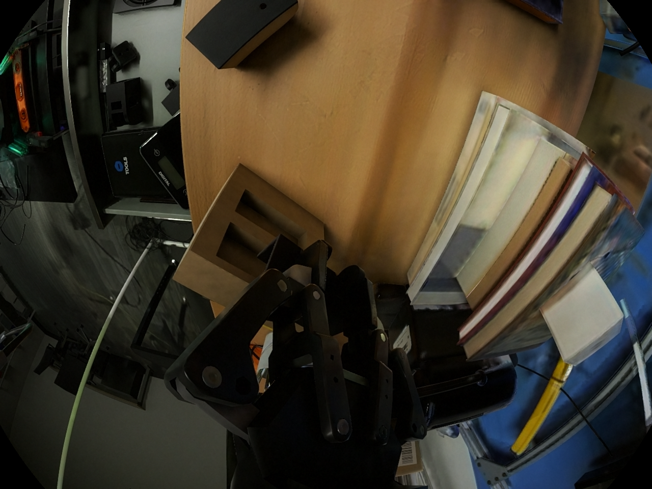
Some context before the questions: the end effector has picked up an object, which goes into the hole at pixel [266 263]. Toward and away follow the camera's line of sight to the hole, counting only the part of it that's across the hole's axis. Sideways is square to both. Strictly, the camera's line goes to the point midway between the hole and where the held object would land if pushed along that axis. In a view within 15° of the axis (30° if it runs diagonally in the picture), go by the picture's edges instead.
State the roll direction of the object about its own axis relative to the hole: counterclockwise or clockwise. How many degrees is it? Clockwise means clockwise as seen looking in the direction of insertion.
Clockwise, 5°
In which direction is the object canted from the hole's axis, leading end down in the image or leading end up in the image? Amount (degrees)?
Up, 3°
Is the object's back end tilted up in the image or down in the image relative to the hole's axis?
Down
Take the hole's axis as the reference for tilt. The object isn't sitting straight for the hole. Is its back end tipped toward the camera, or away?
Toward
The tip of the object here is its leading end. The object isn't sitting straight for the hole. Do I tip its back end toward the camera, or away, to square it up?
Away
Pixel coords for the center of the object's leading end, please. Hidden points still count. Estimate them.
(292, 298)
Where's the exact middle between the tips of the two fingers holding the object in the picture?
(335, 268)
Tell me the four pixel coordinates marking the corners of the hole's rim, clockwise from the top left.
(230, 221), (305, 268), (304, 303), (215, 255)
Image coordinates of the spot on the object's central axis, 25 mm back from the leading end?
(313, 285)
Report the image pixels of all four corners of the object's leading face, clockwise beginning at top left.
(257, 254), (331, 302), (326, 339), (241, 293)
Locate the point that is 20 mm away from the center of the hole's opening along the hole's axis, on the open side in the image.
(281, 248)
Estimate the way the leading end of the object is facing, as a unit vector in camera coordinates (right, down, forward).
[-0.67, 0.49, 0.56]
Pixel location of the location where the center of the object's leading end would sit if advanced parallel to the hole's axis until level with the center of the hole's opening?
(288, 301)
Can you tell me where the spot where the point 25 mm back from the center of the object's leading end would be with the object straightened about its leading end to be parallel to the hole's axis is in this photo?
(314, 282)
